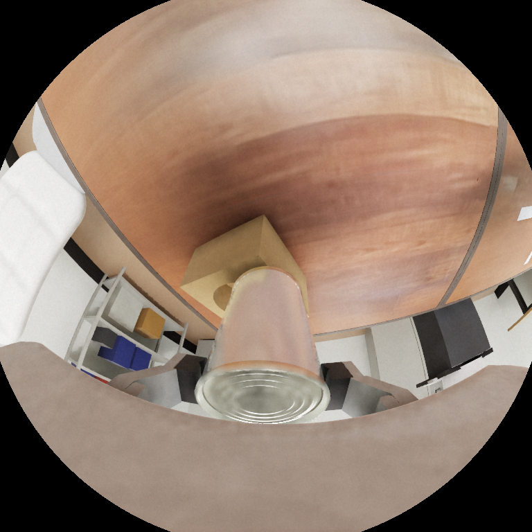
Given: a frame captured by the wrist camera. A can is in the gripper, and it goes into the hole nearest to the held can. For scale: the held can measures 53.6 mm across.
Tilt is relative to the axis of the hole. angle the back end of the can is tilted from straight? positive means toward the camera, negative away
+27.0°
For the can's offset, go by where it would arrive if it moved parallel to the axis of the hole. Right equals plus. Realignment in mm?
-17.3 mm
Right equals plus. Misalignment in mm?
17.3 mm
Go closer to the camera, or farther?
Farther.
